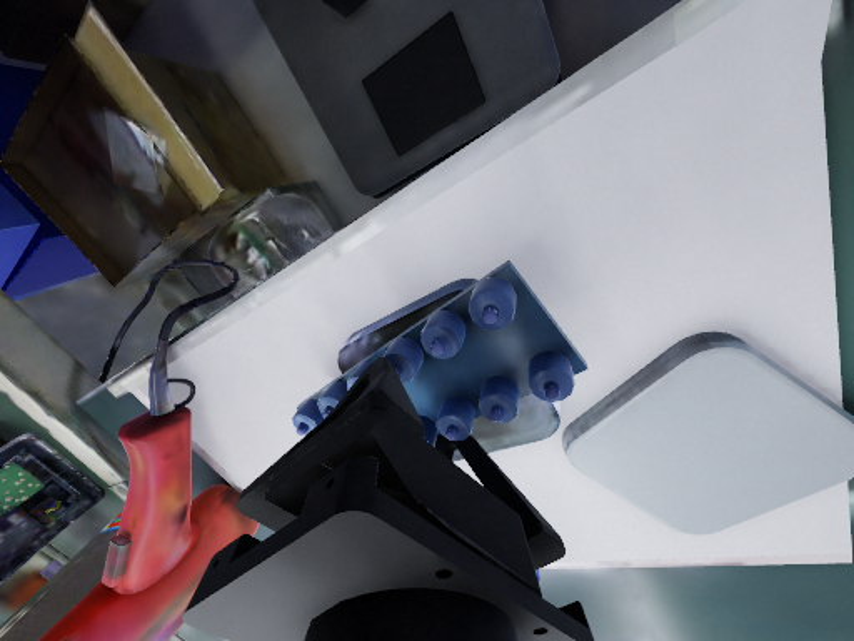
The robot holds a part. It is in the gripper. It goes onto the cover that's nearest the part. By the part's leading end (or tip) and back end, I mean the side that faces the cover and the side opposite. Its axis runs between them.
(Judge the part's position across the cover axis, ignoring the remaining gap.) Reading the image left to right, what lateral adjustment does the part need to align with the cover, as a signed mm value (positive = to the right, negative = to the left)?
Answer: +16 mm
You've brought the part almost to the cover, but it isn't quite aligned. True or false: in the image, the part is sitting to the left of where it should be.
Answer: True
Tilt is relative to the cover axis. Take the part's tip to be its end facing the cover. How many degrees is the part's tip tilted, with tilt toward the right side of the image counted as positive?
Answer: 2°
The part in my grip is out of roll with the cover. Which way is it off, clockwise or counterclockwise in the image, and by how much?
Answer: Counterclockwise, by 8°.
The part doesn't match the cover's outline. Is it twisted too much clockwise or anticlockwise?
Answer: anticlockwise
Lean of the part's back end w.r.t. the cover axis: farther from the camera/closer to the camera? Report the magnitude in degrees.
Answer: 1 degree farther
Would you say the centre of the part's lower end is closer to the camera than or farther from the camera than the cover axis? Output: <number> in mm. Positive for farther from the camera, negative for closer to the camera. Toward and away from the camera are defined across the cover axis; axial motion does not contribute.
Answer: -14
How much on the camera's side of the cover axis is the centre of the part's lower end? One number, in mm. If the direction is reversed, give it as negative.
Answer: 14
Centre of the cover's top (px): (443, 393)
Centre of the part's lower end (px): (417, 385)
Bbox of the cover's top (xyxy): [325, 277, 571, 471]
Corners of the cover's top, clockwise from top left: (325, 355), (480, 277), (571, 434), (419, 471)
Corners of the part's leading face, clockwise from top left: (301, 402), (509, 259), (586, 361), (362, 461)
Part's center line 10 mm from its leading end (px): (412, 397)
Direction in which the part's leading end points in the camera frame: [0.26, -0.46, 0.85]
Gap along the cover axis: 16 mm
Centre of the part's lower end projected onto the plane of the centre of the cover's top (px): (424, 369)
